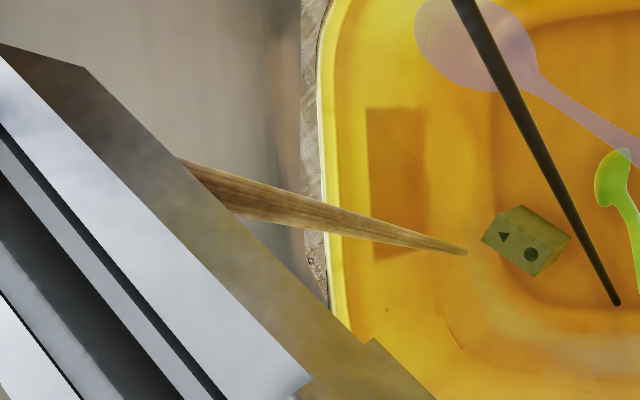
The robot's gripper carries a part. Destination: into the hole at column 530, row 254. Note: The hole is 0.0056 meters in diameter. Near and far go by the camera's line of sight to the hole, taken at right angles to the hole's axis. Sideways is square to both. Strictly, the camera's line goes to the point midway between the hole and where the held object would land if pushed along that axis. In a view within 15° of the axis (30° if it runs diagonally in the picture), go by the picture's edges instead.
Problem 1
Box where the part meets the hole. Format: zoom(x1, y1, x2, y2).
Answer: zoom(400, 170, 570, 340)
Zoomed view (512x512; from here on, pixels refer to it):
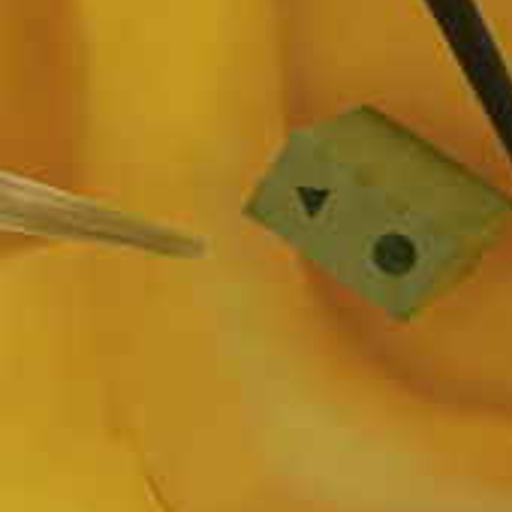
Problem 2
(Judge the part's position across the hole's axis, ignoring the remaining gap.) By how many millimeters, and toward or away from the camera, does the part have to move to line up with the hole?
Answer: 8.1 mm toward the camera.
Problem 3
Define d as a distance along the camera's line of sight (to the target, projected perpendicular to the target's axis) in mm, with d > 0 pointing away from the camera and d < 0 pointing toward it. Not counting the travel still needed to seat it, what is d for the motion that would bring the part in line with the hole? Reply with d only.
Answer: -8.1
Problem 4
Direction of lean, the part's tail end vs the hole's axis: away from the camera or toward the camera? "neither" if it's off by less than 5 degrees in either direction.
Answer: toward
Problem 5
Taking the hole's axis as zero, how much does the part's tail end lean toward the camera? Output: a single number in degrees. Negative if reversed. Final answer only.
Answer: 10
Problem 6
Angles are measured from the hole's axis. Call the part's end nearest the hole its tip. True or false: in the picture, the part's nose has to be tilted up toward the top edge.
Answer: True
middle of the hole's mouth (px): (394, 254)
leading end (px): (193, 248)
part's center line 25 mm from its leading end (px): (135, 234)
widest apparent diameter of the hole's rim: 45 px
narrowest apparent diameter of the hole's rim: 42 px
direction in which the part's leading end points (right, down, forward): [0.42, 0.13, 0.90]
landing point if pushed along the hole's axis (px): (293, 202)
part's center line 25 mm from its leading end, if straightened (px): (118, 284)
